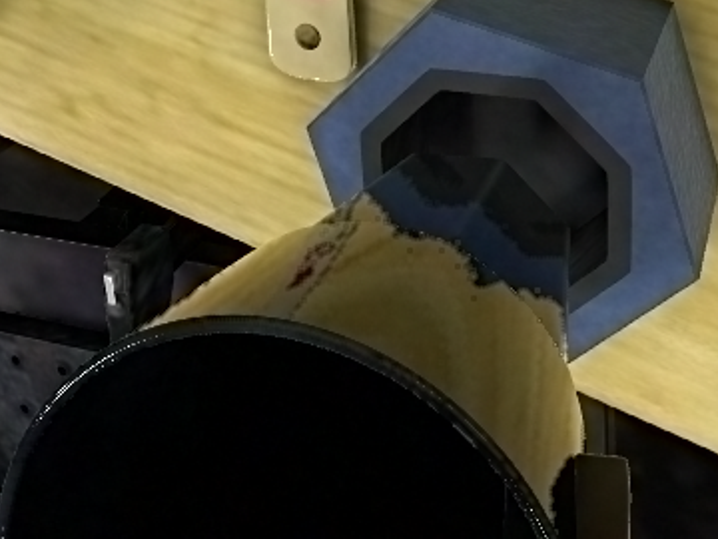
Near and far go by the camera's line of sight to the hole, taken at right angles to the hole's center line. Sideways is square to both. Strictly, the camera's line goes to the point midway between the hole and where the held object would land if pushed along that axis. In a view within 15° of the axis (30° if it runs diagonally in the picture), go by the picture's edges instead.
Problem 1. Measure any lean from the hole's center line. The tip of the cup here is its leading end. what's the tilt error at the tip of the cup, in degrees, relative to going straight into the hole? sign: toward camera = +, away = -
-15°

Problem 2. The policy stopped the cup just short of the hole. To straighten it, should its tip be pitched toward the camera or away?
Its tip should be pitched toward the camera.

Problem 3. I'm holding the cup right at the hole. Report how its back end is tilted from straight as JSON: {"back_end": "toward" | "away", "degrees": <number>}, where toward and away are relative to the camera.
{"back_end": "toward", "degrees": 15}
